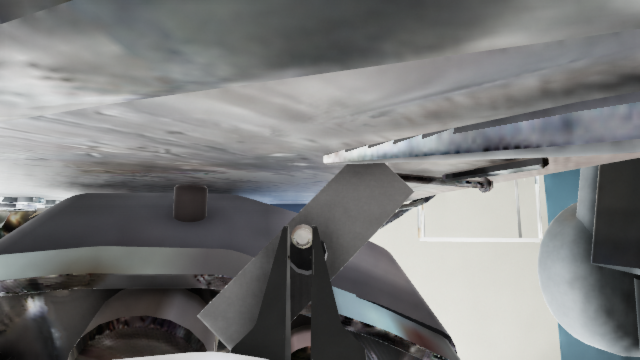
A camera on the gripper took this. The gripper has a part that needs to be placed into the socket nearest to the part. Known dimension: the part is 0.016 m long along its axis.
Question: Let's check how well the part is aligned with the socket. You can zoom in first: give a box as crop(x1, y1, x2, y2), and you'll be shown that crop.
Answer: crop(220, 150, 370, 300)
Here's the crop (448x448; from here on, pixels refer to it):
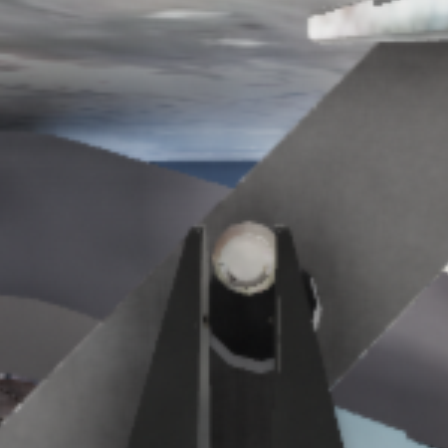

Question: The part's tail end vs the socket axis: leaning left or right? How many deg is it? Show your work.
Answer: Leading end at [248, 257]
10 mm back along its center line: [247, 259]
If it were straight, that would be at [247, 260]
The difference has a component of 0.0 px right
At about 10.29 px/mm, that's 0.0 / 10.29 = 0.0 mm
Its tail end leans asin(0.0 / 10) = 0° that way
So: 0°

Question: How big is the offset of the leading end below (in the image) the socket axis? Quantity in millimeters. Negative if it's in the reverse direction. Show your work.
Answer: Leading end at [248, 257], socket at [260, 310]
Gap along the axis ≈ 2.4 mm
Pushed straight in, it lands at [249, 256]
Its miss has a component of 54.3 px toward the top of the picture
Scale that way ≈ 9.36 px/mm
Offset = 54.3 / 9.36 = 5.8 mm
So: -5.8
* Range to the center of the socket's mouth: 11.8 cm
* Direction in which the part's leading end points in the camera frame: [-0.03, 0.13, 0.99]
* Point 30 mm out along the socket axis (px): [258, 342]
